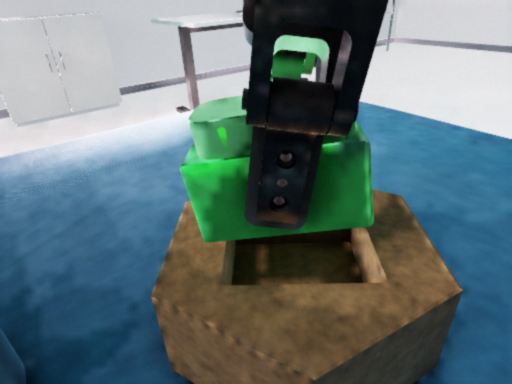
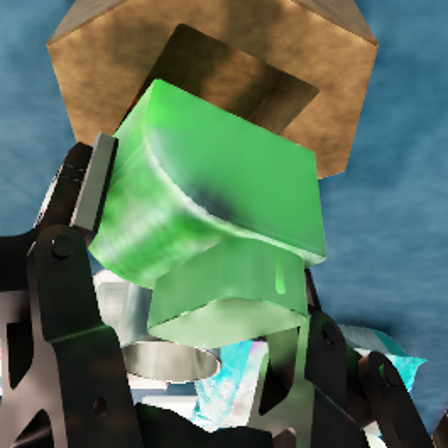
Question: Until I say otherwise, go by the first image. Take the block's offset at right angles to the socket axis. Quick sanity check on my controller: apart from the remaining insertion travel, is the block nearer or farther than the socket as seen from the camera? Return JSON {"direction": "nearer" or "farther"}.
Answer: {"direction": "farther"}

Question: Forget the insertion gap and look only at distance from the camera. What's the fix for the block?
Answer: Move it toward the camera.

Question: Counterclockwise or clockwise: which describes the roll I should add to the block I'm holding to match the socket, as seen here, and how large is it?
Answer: Counterclockwise, 3°.

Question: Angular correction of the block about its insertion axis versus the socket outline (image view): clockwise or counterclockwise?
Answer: counterclockwise

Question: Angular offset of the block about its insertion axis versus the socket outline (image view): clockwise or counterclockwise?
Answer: clockwise

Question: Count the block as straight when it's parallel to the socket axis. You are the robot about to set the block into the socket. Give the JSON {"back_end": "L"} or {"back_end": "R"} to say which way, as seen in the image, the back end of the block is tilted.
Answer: {"back_end": "L"}

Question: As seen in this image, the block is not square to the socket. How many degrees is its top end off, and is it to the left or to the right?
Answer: 8 degrees, to the left

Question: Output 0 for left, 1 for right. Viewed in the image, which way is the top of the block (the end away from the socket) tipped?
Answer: 0

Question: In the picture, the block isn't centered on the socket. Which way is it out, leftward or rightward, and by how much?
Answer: Leftward, 5.6 mm

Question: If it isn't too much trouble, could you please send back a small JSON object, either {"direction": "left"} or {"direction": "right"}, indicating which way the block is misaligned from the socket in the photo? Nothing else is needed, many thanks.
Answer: {"direction": "left"}

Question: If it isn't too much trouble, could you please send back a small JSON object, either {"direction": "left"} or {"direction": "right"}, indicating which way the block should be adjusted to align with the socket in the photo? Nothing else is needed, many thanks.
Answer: {"direction": "right"}
